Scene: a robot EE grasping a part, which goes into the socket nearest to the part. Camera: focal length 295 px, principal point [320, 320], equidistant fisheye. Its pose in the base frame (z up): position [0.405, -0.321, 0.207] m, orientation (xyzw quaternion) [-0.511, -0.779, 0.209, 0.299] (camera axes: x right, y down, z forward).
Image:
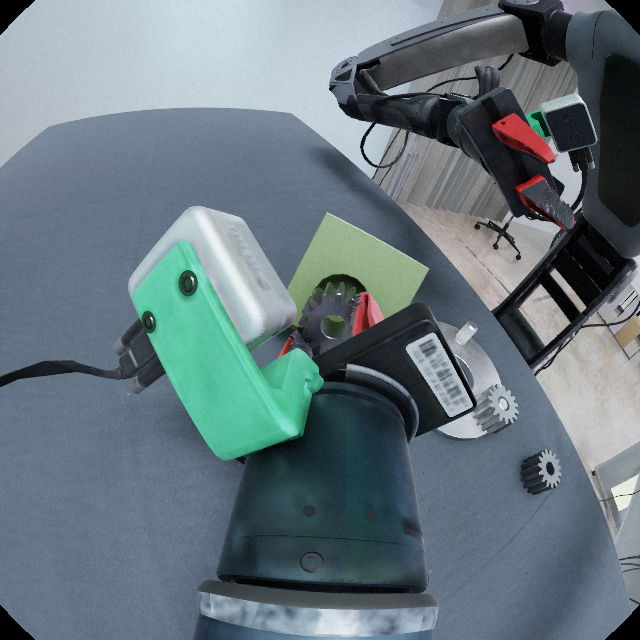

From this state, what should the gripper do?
Tilt the part's tail end 2° to the right and 11° toward the top of the picture, pivoting on its leading end. Move the part 1.0 mm to the right and 2.8 mm toward the top of the picture. Then slide it straight in.
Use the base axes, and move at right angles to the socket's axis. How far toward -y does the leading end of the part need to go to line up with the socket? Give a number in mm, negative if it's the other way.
0.2
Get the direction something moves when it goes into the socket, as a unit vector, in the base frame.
[-0.83, 0.00, -0.55]
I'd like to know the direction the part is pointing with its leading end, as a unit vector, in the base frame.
[-0.92, -0.04, -0.38]
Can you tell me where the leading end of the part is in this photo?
[337, 311]
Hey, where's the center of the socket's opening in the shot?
[339, 303]
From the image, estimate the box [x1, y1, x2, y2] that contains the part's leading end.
[306, 281, 368, 339]
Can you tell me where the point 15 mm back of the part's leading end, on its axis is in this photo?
[335, 320]
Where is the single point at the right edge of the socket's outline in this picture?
[369, 304]
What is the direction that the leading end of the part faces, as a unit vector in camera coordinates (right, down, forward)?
[0.15, -0.39, 0.91]
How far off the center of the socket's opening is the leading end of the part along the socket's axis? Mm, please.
Unclear when looking along the axis: about 11 to 34 mm. A look from the side would settle it.
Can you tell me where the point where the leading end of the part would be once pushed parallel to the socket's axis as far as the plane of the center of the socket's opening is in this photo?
[338, 307]
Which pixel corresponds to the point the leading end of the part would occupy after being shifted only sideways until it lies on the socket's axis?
[338, 307]
